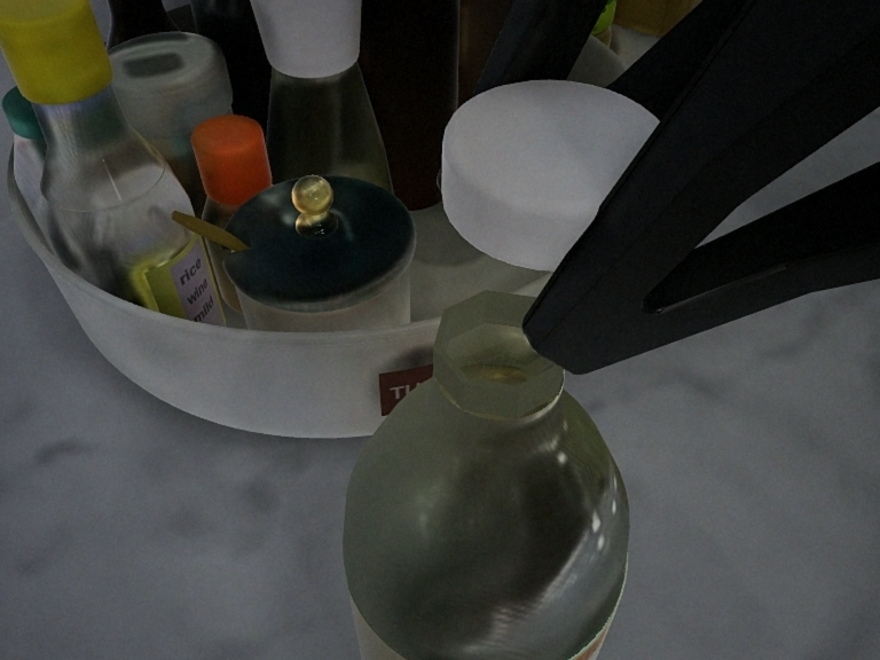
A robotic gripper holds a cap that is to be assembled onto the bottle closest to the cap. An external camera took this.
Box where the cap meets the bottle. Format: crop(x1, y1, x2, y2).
crop(300, 80, 760, 540)
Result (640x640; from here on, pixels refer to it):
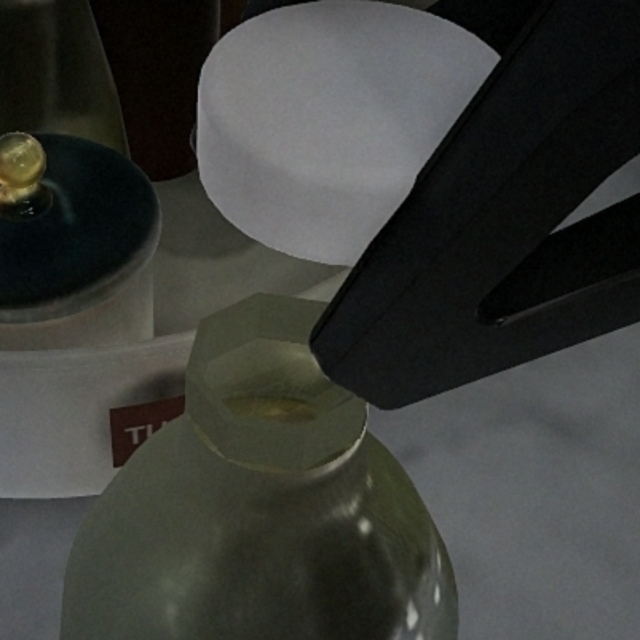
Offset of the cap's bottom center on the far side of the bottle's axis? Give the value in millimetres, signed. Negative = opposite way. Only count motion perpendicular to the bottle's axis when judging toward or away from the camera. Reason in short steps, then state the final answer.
Bottom at [346, 171], bottle at [280, 359]
Gap along the axis ≈ 37.2 mm
Pushed straight on, it lands at [316, 398]
Its miss has a component of 34.2 px to the near side
Scale that way ≈ 5.69 px/mm
Offset = 34.2 / 5.69 = 6.0 mm
Answer: -6.0
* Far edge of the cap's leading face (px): [354, 86]
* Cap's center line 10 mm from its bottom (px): [358, 90]
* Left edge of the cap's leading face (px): [198, 156]
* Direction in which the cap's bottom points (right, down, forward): [-0.01, 0.67, 0.74]
